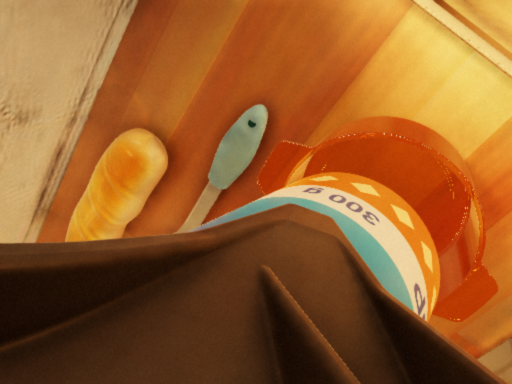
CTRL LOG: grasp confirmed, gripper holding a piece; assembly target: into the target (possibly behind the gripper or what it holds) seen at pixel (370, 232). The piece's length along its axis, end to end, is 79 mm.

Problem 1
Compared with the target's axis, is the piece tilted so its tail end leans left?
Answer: yes
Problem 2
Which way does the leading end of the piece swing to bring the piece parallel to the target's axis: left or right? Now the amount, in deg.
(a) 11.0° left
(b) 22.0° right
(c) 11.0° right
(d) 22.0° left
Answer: a
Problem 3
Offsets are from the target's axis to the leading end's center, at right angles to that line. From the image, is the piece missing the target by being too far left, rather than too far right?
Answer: Yes
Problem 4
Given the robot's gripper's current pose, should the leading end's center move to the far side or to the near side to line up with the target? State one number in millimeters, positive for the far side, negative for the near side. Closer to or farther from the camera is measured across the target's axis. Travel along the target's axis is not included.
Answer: +2.7
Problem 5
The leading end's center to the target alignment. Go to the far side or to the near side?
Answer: far side
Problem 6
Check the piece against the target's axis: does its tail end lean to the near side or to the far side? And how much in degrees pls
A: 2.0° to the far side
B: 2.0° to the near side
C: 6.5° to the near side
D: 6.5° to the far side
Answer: C
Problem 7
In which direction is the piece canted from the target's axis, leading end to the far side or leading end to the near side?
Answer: far side
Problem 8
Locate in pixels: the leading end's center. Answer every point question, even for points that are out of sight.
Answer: (340, 264)
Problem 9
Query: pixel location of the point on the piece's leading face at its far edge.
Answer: (314, 337)
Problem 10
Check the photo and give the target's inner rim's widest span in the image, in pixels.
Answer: 204
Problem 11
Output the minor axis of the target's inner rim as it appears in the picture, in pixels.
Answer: 173
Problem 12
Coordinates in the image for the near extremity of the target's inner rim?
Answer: (402, 142)
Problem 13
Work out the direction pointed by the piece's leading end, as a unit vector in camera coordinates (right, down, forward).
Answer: [0.50, -0.22, 0.84]
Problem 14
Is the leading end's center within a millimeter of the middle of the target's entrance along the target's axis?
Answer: no
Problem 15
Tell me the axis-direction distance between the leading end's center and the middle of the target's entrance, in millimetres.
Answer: 33.7
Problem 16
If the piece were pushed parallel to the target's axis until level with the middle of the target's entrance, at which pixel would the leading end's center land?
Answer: (356, 221)
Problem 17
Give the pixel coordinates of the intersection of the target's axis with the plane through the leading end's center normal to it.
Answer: (357, 277)
